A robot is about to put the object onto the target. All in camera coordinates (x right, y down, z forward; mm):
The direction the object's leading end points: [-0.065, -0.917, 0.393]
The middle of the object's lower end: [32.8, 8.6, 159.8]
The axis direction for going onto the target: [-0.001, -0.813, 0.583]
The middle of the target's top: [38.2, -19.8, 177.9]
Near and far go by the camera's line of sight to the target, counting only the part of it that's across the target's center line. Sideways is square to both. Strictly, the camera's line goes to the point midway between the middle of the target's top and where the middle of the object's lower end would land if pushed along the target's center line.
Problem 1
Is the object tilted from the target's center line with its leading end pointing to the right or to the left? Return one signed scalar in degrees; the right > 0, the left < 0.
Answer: -0.4

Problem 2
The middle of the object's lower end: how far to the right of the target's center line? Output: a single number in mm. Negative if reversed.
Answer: -5.7

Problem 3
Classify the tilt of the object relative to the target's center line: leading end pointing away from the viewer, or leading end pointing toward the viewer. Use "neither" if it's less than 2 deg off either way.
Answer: Toward
